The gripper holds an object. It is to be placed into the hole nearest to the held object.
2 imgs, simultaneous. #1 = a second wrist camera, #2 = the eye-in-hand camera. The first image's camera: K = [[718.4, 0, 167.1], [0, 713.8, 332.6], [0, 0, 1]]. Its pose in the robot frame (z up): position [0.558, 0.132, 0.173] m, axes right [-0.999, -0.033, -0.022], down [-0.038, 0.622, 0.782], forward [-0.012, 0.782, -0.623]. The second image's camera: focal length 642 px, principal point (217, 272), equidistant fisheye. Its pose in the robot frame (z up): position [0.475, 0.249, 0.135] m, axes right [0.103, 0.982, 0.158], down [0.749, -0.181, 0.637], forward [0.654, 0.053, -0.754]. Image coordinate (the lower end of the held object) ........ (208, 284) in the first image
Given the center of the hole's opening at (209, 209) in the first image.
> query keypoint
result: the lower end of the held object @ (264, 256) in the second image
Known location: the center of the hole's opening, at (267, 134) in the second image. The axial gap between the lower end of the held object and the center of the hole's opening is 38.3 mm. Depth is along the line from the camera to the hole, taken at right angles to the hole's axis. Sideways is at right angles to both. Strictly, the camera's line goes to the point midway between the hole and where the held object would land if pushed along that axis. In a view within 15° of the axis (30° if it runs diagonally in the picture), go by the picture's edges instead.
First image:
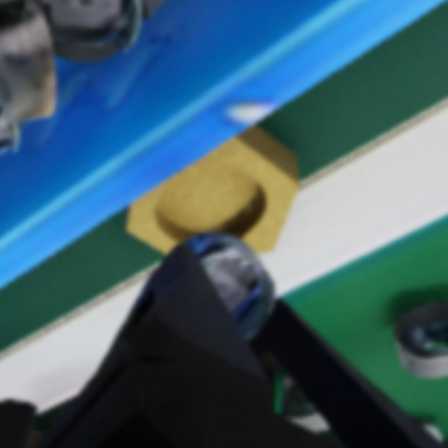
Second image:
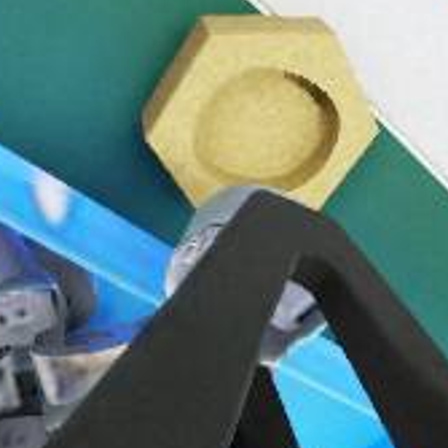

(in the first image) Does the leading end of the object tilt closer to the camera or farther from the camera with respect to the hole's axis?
Farther

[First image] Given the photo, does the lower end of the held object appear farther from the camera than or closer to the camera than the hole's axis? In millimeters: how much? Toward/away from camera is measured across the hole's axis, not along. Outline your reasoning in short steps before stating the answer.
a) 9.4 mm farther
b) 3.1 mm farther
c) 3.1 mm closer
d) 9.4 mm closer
The first image: leading end at (208, 284), hole at (209, 209)
The second image: leading end at (264, 256), hole at (267, 134)
Let g be the gap along the axis, d the offset away from the first image's camera, and s the offset to the right in the first image
s ≈ -0.7 mm
In the first image it looks 18.5 mm out along the axis: 0.66 g + 0.75 d = 18.5
In the second image it looks -9.3 mm across the axis (right is positive): 0.97 d + 0.23 s = -9.3
Solving: g = 38.7 mm, d = -9.4 mm
Final answer: d

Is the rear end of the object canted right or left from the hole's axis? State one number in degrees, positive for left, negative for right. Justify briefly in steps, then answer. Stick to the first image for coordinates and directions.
Leading end at (208, 284)
10 mm back along its center line: (216, 302)
If it were straight, that would be at (209, 315)
The difference has a component of 7.5 px right
At about 4.21 px/mm, that's 7.5 / 4.21 = 1.8 mm
Its rear end leans asin(1.8 / 10) = 10° that way, so its leading end points left
Final answer: -10
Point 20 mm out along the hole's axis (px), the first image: (210, 258)
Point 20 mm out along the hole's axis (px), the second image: (290, 182)
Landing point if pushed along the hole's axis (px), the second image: (226, 147)
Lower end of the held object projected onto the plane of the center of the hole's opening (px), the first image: (206, 184)

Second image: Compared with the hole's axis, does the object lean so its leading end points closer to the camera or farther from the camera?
Farther

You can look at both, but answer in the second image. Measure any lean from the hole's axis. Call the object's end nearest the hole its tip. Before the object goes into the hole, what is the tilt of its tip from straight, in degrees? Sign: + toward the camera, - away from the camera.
-14°
